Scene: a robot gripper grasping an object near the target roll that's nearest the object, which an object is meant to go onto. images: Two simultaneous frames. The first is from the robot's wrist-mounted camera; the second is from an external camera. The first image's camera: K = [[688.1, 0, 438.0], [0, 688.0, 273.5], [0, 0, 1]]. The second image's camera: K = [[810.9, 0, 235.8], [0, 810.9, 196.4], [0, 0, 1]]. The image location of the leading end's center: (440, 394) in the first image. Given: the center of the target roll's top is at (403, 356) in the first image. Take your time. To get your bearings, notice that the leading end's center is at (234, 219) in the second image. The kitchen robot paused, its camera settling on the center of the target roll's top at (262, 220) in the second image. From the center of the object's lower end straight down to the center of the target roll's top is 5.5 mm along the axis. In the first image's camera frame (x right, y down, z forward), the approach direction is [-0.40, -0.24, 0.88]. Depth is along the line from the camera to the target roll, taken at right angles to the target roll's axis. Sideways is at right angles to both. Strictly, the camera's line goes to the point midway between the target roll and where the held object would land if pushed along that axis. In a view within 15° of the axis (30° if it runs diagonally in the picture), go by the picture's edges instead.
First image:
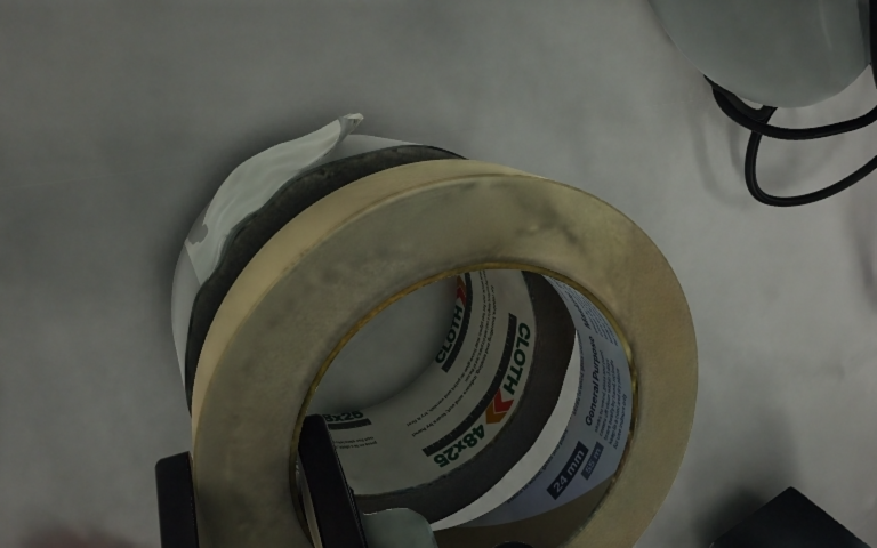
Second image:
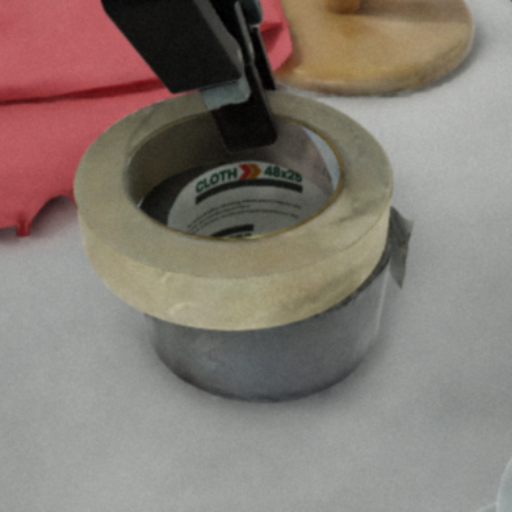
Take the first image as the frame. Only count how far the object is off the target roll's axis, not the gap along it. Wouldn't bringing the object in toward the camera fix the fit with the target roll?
Yes
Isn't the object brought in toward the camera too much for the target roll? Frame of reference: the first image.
No
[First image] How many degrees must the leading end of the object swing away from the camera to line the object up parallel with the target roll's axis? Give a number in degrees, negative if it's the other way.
-1
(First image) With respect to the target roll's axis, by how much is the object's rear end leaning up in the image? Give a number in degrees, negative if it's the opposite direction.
-4
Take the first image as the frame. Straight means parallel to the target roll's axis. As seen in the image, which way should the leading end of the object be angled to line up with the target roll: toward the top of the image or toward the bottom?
bottom
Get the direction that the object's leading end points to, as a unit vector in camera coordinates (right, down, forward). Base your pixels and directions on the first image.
[-0.35, -0.27, 0.90]
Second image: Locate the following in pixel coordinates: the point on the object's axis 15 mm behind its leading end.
(233, 188)
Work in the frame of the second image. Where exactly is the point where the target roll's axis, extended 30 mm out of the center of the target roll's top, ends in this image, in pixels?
(263, 162)
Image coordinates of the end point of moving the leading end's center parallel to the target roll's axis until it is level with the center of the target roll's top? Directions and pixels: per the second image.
(234, 229)
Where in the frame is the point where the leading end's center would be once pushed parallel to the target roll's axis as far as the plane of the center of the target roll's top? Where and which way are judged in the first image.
(432, 386)
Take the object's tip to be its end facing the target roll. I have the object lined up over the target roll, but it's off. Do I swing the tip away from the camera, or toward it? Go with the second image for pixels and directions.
Away from the camera.
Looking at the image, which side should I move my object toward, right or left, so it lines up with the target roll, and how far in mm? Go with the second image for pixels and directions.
Right, 11.0 mm
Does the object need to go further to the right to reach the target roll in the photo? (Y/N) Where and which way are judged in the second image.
Y
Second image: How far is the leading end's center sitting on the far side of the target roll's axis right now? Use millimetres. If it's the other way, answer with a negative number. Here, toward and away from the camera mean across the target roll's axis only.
-4.9
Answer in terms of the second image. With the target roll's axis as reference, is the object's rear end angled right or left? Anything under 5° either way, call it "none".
none
